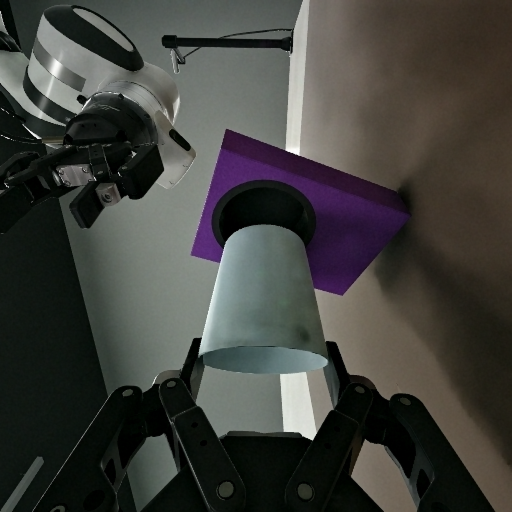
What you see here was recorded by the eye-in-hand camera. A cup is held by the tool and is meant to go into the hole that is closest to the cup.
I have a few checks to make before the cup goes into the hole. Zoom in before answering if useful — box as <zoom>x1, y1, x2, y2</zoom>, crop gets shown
<zoom>100, 120, 400, 420</zoom>
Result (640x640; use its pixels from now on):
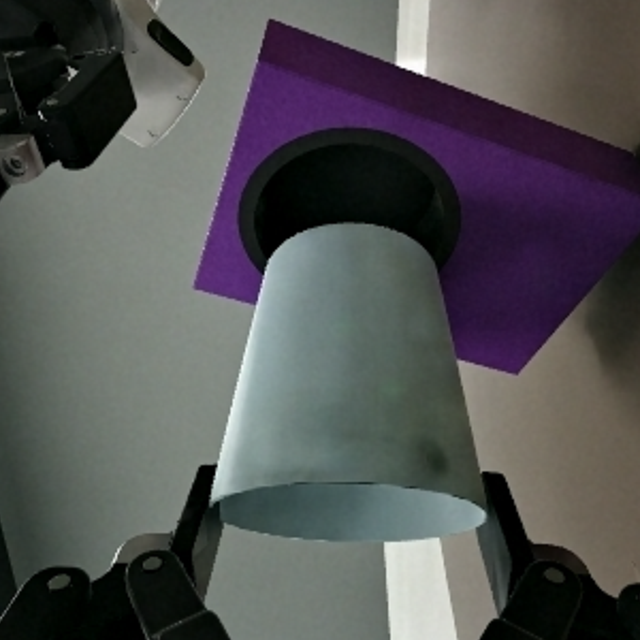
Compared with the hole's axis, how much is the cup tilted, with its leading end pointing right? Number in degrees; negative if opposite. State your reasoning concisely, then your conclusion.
Leading end at (351, 266)
50 mm back along its center line: (349, 405)
If it were straight, that would be at (352, 380)
The difference has a component of 3.0 px left
At about 3.41 px/mm, that's 3.0 / 3.41 = 0.9 mm
Its tail end leans asin(0.9 / 50) = 1° that way, so its leading end points right
Answer: 1
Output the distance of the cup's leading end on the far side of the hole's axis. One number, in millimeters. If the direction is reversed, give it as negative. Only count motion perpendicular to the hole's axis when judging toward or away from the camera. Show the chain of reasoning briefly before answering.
Leading end at (351, 266), hole at (348, 228)
Gap along the axis ≈ 6.8 mm
Pushed straight in, it lands at (351, 254)
Its miss has a component of 25.9 px away from the camera
Scale that way ≈ 2.29 px/mm
Offset = 25.9 / 2.29 = 11.3 mm
Answer: 11.3
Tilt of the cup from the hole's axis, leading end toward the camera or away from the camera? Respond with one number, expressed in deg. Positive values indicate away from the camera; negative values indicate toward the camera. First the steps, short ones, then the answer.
If it were straight, the cup would be seen about 40° from end-on
It's seen about 57° from end-on
Its tail end leans 57 - 40 = 17° away from the camera, so its leading end points toward the camera
Answer: -17
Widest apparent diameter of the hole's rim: 190 px
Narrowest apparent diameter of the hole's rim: 153 px
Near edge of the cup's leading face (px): (351, 219)
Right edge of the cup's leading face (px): (429, 267)
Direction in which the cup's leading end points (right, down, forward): [0.03, -0.85, 0.52]
